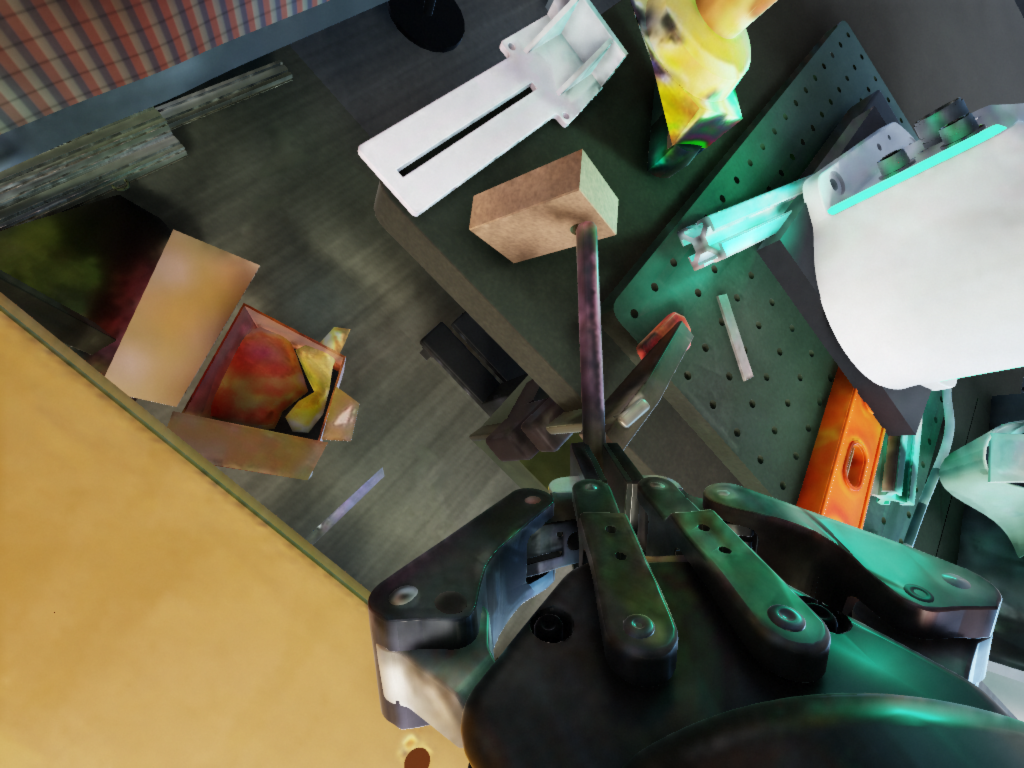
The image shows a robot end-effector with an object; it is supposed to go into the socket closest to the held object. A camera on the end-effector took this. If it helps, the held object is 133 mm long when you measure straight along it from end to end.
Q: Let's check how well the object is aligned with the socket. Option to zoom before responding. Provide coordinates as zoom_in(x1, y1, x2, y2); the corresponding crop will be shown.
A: zoom_in(530, 160, 650, 280)
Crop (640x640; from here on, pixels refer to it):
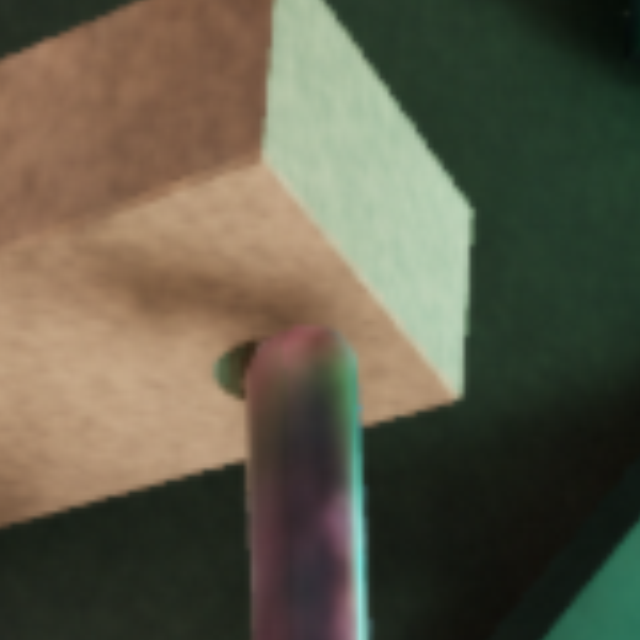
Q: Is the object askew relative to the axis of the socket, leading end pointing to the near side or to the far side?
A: Near side
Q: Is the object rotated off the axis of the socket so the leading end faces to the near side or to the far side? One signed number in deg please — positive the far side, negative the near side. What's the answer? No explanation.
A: -5
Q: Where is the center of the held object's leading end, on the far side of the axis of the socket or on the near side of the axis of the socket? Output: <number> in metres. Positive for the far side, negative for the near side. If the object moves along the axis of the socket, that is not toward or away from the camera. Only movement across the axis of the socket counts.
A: -0.009
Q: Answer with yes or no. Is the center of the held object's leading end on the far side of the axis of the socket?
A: No
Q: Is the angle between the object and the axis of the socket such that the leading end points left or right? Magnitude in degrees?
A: 6 degrees left
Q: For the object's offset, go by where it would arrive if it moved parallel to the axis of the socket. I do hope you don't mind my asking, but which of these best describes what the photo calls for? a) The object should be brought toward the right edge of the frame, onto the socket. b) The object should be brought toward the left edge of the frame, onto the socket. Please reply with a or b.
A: b
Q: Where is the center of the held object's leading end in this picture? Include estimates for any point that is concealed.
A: (301, 346)
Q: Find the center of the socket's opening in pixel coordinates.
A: (275, 372)
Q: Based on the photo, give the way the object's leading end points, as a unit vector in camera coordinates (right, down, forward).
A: [-0.01, -0.99, 0.13]
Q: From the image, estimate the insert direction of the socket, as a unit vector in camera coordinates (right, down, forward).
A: [0.10, -0.97, 0.21]
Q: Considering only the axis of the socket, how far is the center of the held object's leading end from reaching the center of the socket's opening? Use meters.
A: 0.003 m
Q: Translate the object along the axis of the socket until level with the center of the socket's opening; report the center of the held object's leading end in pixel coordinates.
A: (303, 310)
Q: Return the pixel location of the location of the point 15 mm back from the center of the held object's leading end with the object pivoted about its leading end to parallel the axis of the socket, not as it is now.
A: (288, 511)
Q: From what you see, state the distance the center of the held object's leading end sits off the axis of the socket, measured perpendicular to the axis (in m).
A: 0.009
